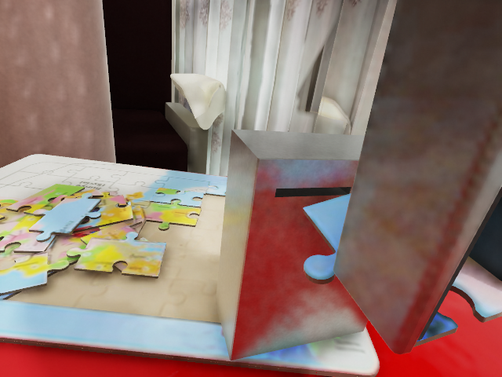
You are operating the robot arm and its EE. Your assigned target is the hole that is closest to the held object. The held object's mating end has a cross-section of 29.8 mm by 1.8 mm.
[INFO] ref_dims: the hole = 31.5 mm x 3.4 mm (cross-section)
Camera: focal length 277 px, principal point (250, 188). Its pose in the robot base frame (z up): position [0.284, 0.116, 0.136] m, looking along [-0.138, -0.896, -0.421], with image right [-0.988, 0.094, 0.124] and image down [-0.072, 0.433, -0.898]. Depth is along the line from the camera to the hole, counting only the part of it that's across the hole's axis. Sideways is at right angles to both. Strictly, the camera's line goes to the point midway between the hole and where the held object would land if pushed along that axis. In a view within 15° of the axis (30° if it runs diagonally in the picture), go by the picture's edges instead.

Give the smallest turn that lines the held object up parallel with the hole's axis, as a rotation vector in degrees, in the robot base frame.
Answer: [3, 1, 3]
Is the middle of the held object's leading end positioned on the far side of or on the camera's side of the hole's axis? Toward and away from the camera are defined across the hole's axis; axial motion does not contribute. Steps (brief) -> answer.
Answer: Leading end at (341, 196), hole at (314, 191)
Gap along the axis ≈ 7.4 mm
Pushed straight in, it lands at (330, 187)
Its miss has a component of 8.5 px away from the camera
Scale that way ≈ 2.05 px/mm
Offset = 8.5 / 2.05 = 4.1 mm
Final answer: far side
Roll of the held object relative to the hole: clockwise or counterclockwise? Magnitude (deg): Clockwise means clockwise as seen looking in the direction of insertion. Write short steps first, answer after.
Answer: Across its leading end, its midline runs from (302, 207) to (378, 187)
Matched to the hole, that would run from (303, 197) to (375, 196)
So it's rolled about 16° counterclockwise
Final answer: counterclockwise, 16°
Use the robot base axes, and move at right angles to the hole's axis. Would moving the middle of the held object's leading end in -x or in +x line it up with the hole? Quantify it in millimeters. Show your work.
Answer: Move down in the image ≈ 4.9 mm, along [0.56, 0.12, -0.82]
Move away from the camera ≈ -4.1 mm, along [-0.80, -0.17, -0.57]
x: 4.9 × 0.56 + -4.1 × -0.8 = 6.0 mm
Final answer: +x, 6.0 mm
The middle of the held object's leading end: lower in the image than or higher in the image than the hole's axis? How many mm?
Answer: higher, 4.9 mm
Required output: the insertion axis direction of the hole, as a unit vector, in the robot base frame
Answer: [0.20, -0.98, 0.00]
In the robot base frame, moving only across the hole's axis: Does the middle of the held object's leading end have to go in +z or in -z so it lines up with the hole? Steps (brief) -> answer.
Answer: Move down in the image ≈ 4.9 mm, along [0.56, 0.12, -0.82]
Move away from the camera ≈ -4.1 mm, along [-0.80, -0.17, -0.57]
z: 4.9 × -0.82 + -4.1 × -0.57 = -1.7 mm
Final answer: -z
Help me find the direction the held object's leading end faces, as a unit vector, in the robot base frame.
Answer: [0.15, -0.99, 0.06]
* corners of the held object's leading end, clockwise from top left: (302, 204), (378, 185), (378, 189), (302, 209)
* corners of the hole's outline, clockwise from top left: (276, 188), (351, 186), (348, 194), (274, 197)
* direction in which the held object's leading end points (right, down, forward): [-0.23, -0.49, 0.84]
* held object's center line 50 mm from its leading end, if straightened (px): (483, 313)
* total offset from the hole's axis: 6.4 mm
